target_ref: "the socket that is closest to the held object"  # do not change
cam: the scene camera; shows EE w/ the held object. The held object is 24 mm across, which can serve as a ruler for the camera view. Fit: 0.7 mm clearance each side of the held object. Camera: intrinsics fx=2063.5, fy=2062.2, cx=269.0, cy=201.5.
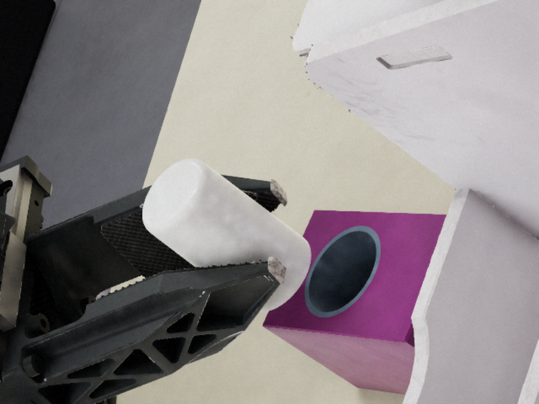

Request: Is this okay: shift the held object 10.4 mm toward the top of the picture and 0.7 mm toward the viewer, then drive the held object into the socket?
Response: Not yet. Tilt the held object's tail end 3 deg toward the bottom of the picture, pivoting on its leading end. Then make that move, and guide it straight in.
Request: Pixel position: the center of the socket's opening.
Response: (342, 271)
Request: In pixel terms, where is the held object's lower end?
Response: (278, 274)
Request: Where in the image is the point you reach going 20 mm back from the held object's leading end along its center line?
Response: (228, 236)
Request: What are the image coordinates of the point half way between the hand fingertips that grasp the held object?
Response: (277, 226)
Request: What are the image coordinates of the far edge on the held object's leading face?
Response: (258, 259)
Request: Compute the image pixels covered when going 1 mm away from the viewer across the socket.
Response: 2.1
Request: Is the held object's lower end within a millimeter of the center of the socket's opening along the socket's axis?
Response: no
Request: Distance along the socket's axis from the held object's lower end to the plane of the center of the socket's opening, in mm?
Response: 16.4 mm
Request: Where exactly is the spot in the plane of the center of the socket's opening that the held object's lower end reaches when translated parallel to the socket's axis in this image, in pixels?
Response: (319, 301)
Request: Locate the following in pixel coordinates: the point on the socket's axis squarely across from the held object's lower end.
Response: (301, 242)
